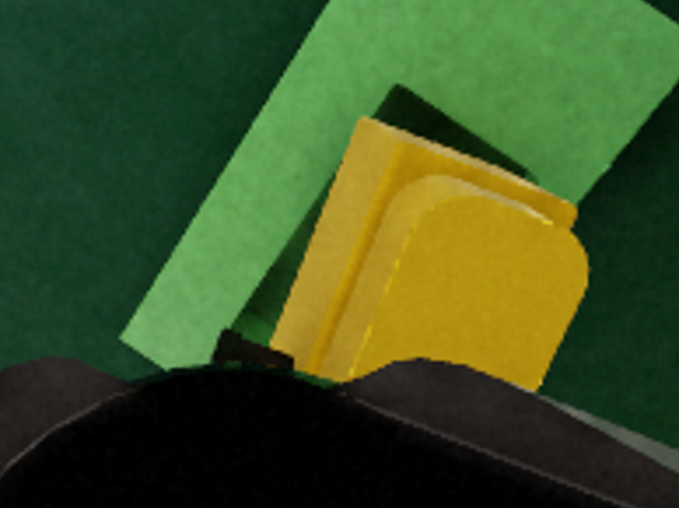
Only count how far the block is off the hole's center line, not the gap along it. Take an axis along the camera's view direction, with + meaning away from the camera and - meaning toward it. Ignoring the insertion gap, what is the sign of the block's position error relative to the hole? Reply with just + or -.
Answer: +
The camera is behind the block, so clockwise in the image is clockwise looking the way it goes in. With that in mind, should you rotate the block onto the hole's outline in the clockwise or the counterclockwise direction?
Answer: Rotate it in the clockwise direction.
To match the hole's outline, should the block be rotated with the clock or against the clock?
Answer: with
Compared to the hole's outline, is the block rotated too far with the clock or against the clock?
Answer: against
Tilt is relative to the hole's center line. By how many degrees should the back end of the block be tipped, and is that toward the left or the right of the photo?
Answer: 13.3°, toward the left.
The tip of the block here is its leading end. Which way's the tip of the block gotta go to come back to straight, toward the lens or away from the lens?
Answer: Toward
